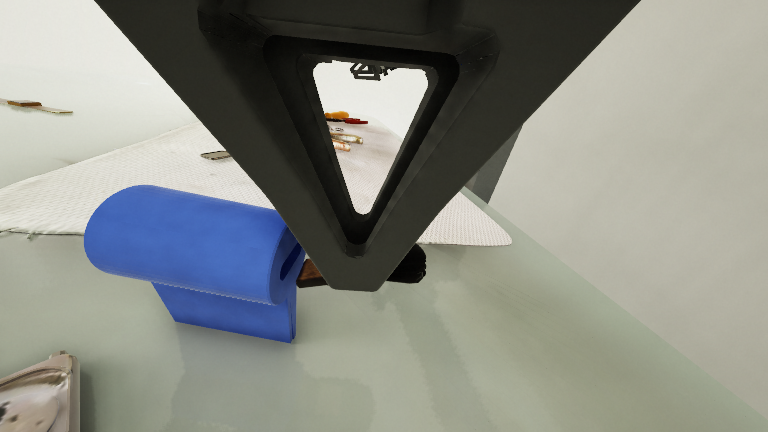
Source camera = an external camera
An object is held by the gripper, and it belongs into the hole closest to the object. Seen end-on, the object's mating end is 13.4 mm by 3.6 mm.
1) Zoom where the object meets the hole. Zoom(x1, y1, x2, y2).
zoom(200, 170, 430, 400)
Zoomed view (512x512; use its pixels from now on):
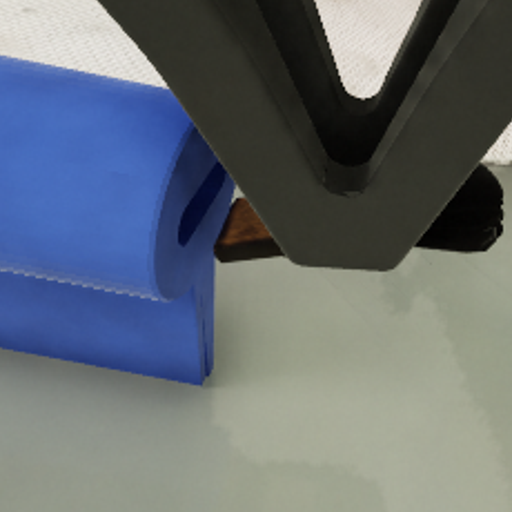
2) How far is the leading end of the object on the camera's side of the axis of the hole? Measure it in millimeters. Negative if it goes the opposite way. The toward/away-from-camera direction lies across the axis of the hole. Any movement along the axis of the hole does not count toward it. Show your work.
Leading end at x=225, y=229, hole at x=204, y=197
Gap along the axis ≈ 3.3 mm
Pushed straight in, it lands at x=203, y=224
Its miss has a component of 6.6 px further from the camera
Scale that way ≈ 2.21 px/mm
Offset = 6.6 / 2.21 = 3.0 mm
So: -3.0
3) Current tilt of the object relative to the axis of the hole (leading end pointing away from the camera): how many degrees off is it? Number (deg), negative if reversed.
+8
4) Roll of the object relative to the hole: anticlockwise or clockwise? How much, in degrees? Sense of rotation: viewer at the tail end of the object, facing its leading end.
clockwise, 3 deg
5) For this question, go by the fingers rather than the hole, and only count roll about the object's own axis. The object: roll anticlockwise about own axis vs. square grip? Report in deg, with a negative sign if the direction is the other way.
0
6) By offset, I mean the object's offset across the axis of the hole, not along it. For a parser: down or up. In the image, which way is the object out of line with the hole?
down
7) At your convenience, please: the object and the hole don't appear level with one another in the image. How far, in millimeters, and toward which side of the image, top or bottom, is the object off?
Toward the bottom, 3.8 mm
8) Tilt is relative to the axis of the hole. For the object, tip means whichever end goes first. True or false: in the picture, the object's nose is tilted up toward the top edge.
False
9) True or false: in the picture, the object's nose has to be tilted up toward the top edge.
True
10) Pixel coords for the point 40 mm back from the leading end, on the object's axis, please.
x=496, y=196
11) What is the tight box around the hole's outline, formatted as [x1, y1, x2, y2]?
[178, 153, 227, 246]
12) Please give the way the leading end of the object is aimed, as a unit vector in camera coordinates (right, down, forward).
[-0.99, 0.13, 0.03]
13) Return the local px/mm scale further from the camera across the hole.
2.3
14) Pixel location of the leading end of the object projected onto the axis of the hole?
x=227, y=201
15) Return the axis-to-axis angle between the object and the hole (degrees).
19 deg
